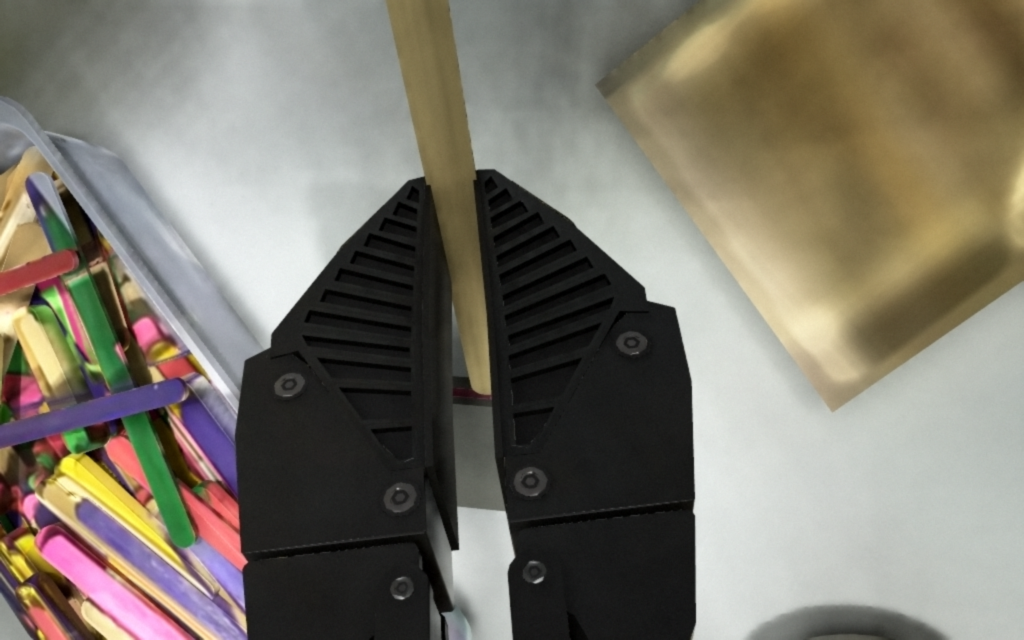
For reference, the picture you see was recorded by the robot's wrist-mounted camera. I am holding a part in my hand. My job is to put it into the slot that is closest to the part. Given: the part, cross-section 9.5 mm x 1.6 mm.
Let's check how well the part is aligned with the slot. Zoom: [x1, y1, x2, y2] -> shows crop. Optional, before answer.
[420, 290, 550, 420]
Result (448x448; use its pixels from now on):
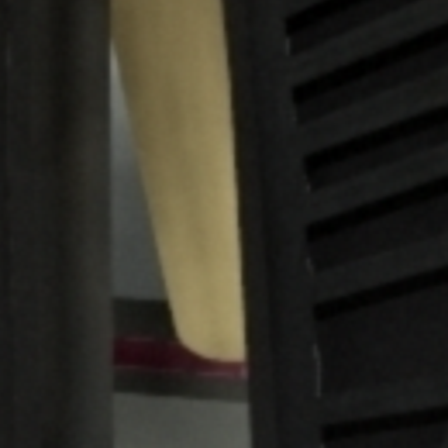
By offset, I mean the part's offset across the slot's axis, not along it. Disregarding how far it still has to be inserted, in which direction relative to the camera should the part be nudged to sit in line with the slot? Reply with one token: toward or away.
away
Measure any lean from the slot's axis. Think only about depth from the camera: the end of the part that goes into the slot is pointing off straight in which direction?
Away from the camera
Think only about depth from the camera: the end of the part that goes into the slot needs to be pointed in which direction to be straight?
Toward the camera
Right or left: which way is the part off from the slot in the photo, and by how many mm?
Right, 5.4 mm
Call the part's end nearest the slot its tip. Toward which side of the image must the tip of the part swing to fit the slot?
Left
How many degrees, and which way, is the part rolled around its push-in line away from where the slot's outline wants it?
12.3° counterclockwise.
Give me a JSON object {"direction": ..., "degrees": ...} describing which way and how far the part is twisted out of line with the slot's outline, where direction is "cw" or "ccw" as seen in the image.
{"direction": "ccw", "degrees": 12.3}
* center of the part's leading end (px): [247, 351]
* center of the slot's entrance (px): [174, 356]
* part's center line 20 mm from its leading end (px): [214, 177]
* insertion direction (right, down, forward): [0.07, 0.72, 0.69]
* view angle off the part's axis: 36.9°
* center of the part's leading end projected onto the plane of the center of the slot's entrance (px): [249, 360]
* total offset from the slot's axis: 5.6 mm
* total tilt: 4.6°
